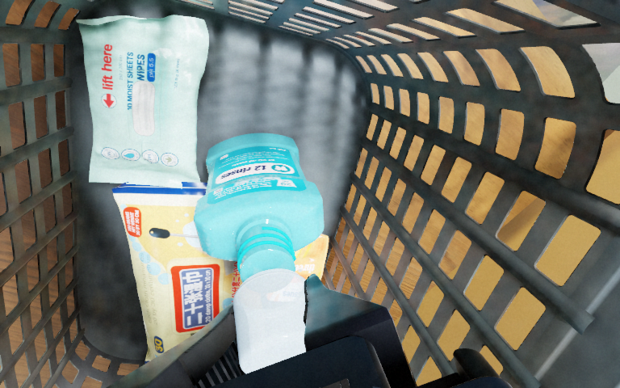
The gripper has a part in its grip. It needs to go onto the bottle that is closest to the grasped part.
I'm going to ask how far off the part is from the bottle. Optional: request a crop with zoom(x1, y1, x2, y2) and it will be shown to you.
zoom(180, 200, 340, 360)
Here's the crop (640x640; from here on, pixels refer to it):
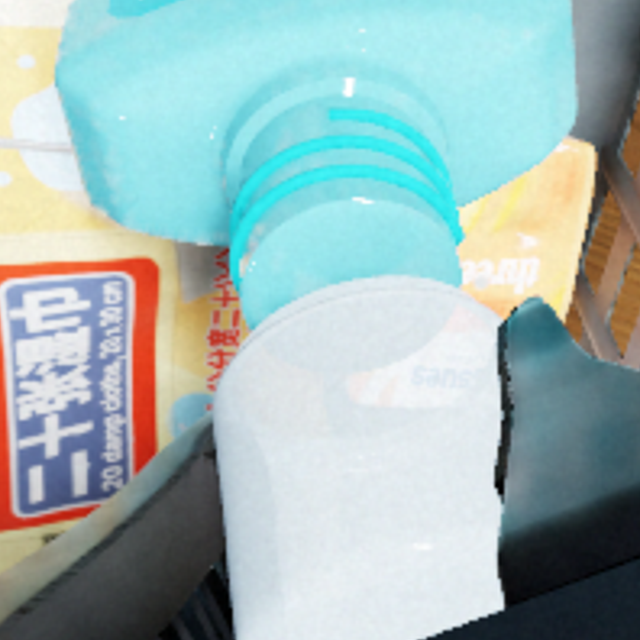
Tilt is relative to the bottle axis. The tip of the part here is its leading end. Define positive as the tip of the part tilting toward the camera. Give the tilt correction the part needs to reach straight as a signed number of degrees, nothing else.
-13
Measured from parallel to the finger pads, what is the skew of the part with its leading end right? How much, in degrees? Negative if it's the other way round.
0
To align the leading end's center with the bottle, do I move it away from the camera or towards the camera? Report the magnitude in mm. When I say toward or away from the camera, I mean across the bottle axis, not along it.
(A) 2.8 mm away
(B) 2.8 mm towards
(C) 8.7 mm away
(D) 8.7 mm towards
B
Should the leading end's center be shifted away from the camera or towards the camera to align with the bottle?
Towards
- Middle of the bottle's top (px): [354, 295]
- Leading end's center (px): [365, 362]
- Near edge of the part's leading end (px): [355, 279]
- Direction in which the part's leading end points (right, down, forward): [-0.24, -0.62, 0.75]
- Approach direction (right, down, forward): [-0.19, -0.44, 0.88]
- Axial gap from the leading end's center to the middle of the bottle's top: 8.4 mm
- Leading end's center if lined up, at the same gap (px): [360, 343]
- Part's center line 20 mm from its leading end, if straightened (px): [383, 500]
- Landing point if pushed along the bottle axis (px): [358, 313]
